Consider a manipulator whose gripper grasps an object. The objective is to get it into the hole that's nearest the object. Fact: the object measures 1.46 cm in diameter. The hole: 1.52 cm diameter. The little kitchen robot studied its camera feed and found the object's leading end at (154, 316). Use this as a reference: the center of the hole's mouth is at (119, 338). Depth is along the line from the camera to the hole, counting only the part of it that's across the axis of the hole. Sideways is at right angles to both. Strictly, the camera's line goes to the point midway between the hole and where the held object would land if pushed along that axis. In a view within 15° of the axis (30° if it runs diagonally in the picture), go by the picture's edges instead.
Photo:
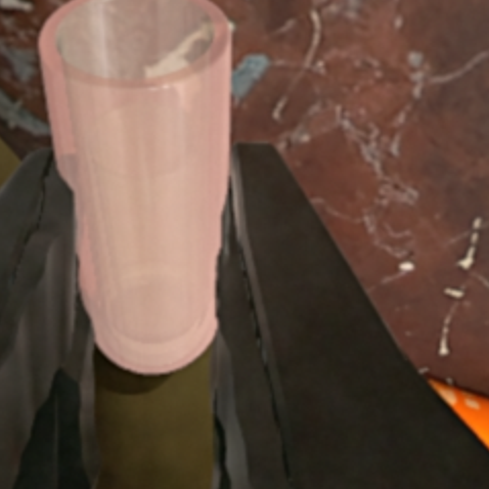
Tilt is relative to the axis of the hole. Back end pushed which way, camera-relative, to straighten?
Away from the camera.
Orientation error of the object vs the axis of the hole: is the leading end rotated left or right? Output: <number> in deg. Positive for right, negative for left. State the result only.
22
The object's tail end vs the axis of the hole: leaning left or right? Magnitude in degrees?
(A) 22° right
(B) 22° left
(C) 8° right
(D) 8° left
B
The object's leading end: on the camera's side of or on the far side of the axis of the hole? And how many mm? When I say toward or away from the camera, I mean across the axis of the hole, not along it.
camera's side, 3.0 mm
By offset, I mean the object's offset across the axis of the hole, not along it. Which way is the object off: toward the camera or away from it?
Toward the camera, 3.0 mm.
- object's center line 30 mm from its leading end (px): (138, 91)
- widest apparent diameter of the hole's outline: 130 px
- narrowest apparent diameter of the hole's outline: 97 px
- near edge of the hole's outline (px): (88, 380)
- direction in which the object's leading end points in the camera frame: [0.03, 0.70, 0.71]
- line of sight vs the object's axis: 36°
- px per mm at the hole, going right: 8.5
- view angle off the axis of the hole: 41°
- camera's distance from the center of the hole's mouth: 9.3 cm
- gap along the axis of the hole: 9.5 mm
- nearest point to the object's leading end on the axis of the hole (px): (151, 291)
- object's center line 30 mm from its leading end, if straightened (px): (302, 109)
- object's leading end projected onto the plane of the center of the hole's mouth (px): (120, 362)
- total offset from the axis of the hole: 3.5 mm
